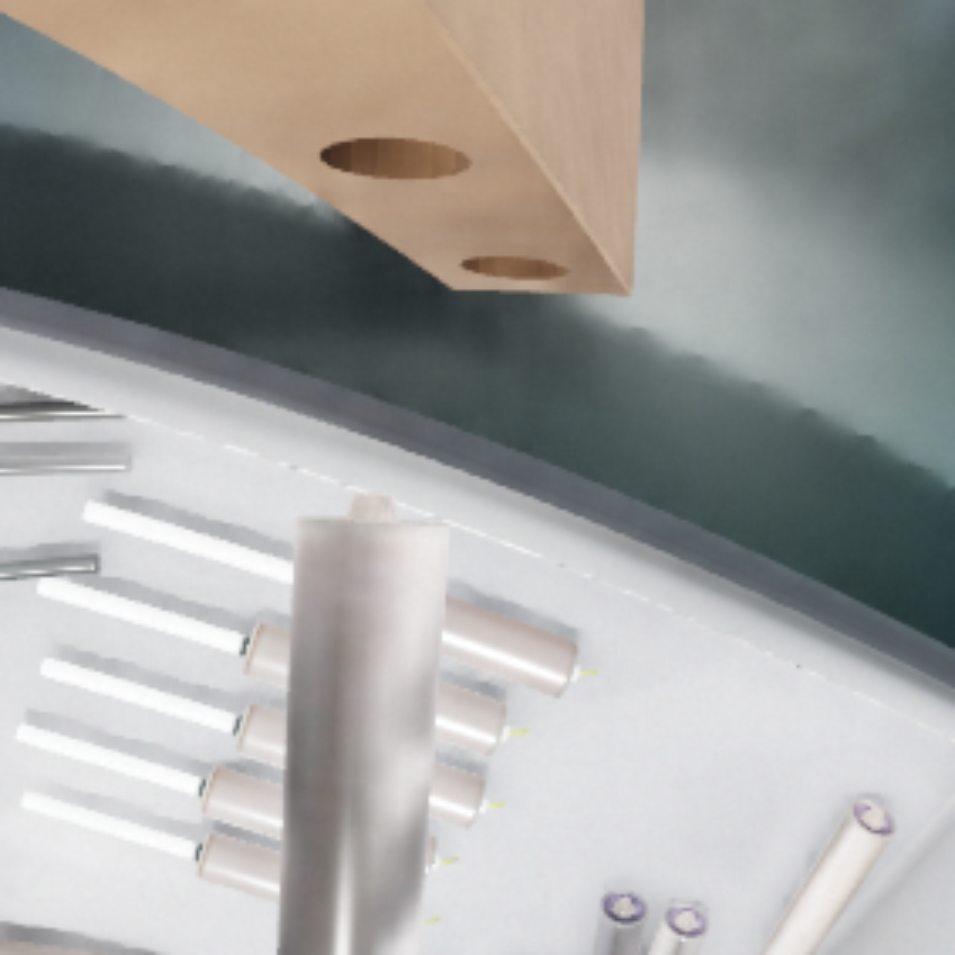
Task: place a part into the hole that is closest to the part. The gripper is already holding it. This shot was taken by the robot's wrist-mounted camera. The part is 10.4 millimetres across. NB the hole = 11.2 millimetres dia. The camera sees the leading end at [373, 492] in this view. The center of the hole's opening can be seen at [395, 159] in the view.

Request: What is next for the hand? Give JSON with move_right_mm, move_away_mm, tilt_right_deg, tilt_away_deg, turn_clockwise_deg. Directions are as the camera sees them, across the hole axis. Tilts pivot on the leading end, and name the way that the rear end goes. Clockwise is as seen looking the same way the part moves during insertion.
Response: {"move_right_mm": 0.2, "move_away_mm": 8.8, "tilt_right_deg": 0, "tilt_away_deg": -1, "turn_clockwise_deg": 0}
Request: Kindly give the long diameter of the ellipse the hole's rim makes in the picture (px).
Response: 151
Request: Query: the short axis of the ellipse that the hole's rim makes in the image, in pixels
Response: 41
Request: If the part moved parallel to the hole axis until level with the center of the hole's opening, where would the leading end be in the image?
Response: [394, 124]
